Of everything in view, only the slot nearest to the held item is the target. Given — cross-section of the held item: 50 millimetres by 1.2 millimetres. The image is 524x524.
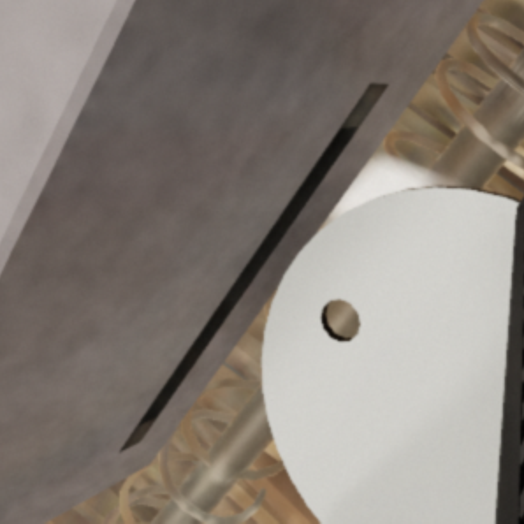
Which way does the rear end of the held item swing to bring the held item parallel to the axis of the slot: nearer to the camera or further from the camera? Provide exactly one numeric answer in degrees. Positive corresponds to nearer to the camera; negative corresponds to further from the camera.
1
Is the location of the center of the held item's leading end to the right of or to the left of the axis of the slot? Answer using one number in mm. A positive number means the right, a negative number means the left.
5.5
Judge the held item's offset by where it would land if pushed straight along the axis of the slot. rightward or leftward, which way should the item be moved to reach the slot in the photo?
leftward
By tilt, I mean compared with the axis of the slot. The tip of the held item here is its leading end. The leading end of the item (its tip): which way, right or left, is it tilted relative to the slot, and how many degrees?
Left, 10°
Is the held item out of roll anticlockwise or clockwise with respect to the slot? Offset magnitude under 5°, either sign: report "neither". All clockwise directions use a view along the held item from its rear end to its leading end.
neither
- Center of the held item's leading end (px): [286, 274]
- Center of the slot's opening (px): [236, 291]
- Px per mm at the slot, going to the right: 8.9
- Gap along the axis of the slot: 2.4 mm
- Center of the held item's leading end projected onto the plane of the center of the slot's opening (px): [273, 259]
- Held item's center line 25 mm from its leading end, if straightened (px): [427, 438]
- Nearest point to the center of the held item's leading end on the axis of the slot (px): [249, 306]
